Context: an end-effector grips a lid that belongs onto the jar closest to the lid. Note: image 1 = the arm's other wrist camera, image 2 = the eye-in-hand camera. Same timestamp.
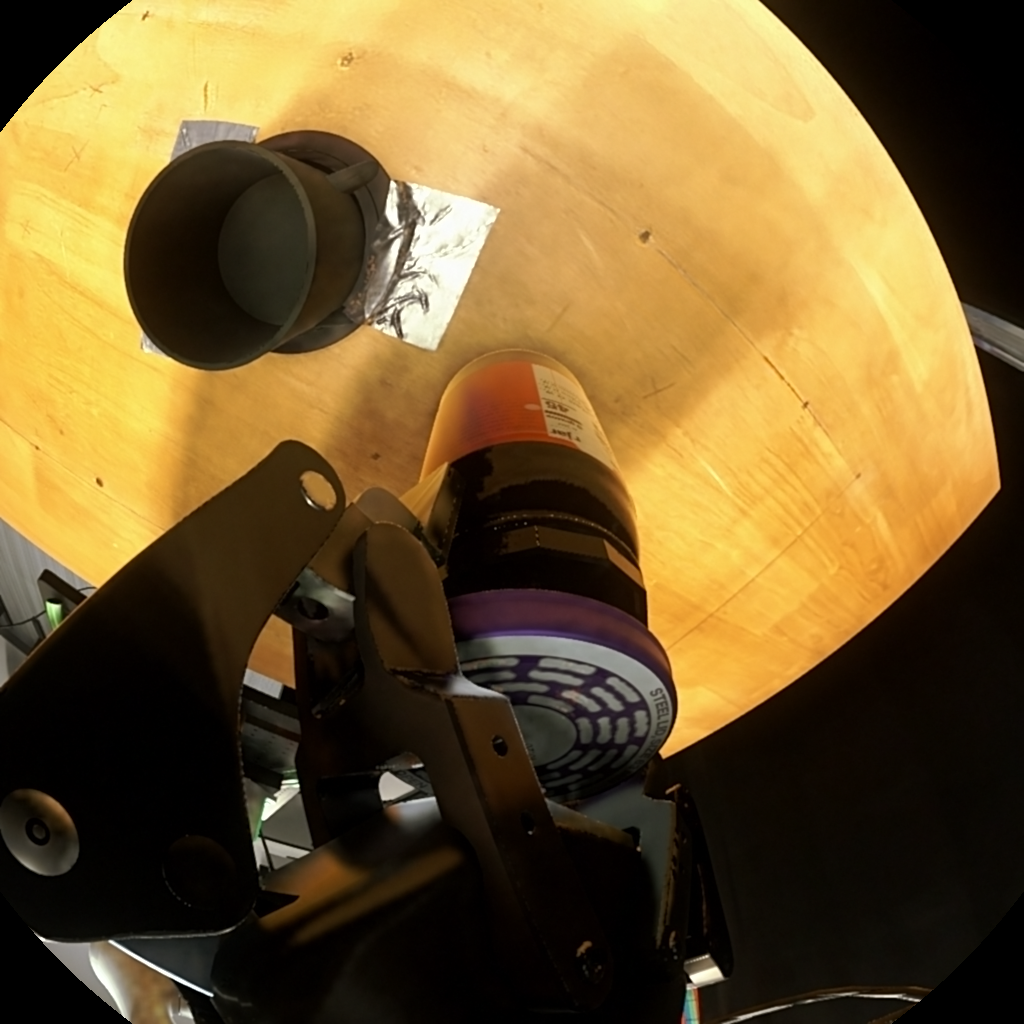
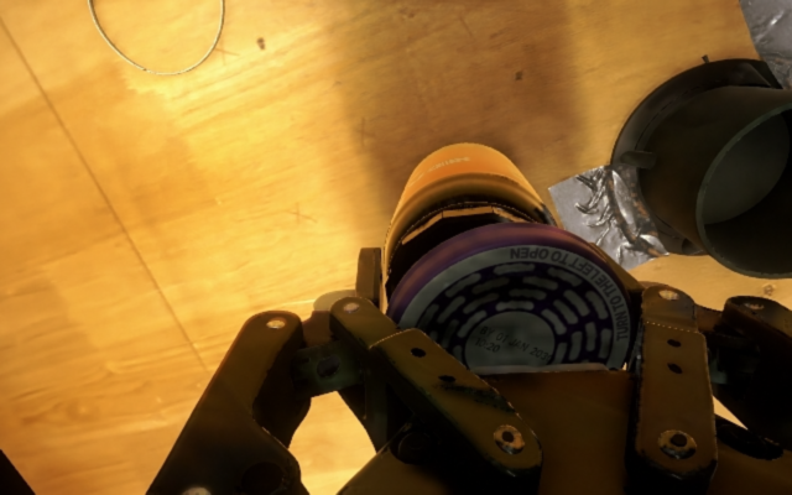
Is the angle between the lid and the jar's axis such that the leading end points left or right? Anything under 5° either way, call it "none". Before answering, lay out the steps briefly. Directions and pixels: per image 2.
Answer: Leading end at (502, 331)
10 mm back along its center line: (512, 354)
If it were straight, that would be at (506, 352)
The difference has a component of 5.1 px right
At about 3.94 px/mm, that's 5.1 / 3.94 = 1.3 mm
Its rear end leans asin(1.3 / 10) = 7° that way, so its leading end points left
Answer: left
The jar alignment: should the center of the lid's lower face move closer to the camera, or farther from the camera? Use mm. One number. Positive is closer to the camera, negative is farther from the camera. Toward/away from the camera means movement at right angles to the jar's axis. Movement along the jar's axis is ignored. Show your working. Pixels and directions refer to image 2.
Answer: Image 2: leading end at (502, 331), jar at (475, 299)
Image 1: leading end at (515, 711), jar at (531, 637)
Let g be the gap along the axis, d the offset away from image 2's camera, and s the offset to the right in image 2
s ≈ 6.4 mm
In image 2 it looks 9.6 mm out along the axis: 0.46 g + 0.89 d - 0.04 s = 9.6
In image 1 it looks 15.7 mm out along the axis: 0.8 g - 0.41 d - 0.43 s = 15.7
Solving: g = 22.7 mm, d = -0.7 mm
Answer: -0.7
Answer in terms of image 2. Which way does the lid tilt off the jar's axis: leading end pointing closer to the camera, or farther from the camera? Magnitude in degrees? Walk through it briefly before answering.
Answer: If it were straight, the lid would be seen about 32° from end-on
It's seen about 39° from end-on
Its rear end leans 39 - 32 = 7° farther from the camera, so its leading end points closer to the camera
Answer: 7° closer
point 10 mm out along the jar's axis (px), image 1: (534, 670)
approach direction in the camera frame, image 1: [-0.04, -0.60, 0.80]
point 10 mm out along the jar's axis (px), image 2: (477, 314)
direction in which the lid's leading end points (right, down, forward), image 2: [-0.03, -0.43, 0.90]
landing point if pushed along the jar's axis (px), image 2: (495, 295)
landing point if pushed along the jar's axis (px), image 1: (511, 628)
